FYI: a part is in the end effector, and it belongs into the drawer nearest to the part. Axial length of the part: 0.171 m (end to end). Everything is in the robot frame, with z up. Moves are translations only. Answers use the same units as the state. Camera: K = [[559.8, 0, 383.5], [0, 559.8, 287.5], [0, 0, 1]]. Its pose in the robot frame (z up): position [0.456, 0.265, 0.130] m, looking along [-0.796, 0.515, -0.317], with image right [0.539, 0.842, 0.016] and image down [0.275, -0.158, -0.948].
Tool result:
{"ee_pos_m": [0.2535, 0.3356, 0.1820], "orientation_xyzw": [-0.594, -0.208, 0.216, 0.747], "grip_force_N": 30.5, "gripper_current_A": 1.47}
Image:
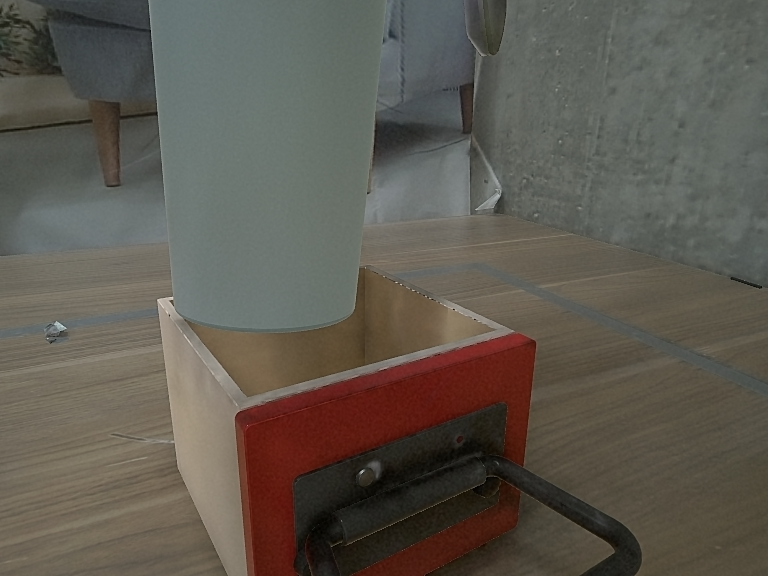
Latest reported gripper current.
1.47 A

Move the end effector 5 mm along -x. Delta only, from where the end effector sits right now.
[-0.0050, 0.0000, 0.0000]
